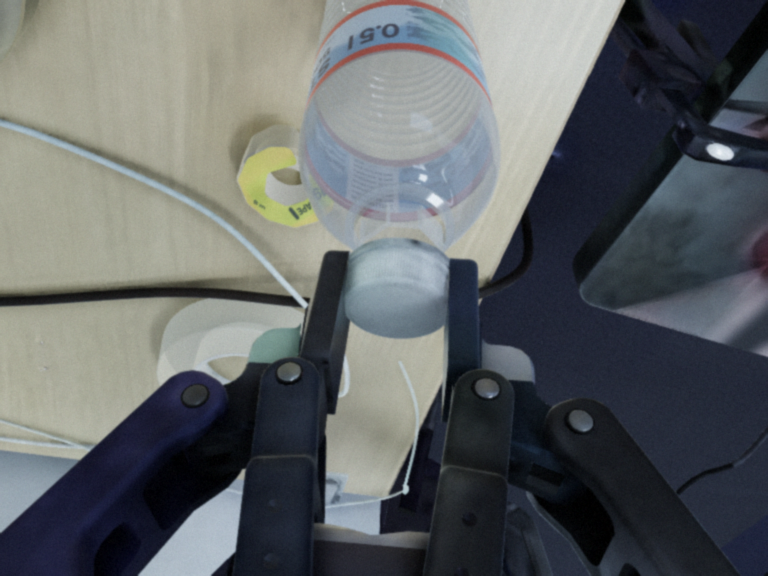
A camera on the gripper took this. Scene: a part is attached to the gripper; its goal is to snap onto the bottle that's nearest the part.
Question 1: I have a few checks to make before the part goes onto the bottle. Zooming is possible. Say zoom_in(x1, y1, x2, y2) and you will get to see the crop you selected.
zoom_in(340, 200, 500, 360)
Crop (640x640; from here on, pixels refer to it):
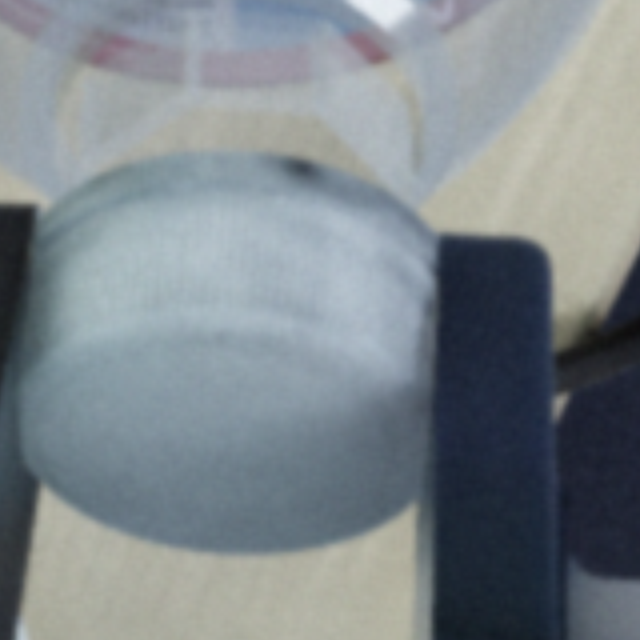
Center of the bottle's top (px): (239, 224)
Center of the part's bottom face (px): (238, 291)
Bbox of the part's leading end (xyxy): [19, 147, 461, 416]
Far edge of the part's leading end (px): (242, 416)
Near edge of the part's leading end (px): (233, 147)
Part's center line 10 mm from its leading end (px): (228, 417)
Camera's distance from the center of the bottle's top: 16.8 cm
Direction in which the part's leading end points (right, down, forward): [0.08, -0.81, 0.58]
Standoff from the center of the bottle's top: 5 mm
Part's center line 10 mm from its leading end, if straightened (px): (239, 399)
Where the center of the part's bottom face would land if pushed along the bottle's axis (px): (238, 243)
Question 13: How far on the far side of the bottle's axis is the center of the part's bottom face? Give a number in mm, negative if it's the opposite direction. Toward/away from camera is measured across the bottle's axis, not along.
+2
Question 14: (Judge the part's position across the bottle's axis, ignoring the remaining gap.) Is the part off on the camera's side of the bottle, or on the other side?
the other side
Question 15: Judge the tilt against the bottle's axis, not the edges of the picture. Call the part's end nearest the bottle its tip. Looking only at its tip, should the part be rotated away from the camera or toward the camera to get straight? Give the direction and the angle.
Away from the camera, 10°
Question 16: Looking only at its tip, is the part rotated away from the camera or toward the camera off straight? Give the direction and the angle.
Toward the camera, 10°
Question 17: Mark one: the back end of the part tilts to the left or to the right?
left
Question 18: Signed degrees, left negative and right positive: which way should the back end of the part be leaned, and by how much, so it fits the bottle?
+4°
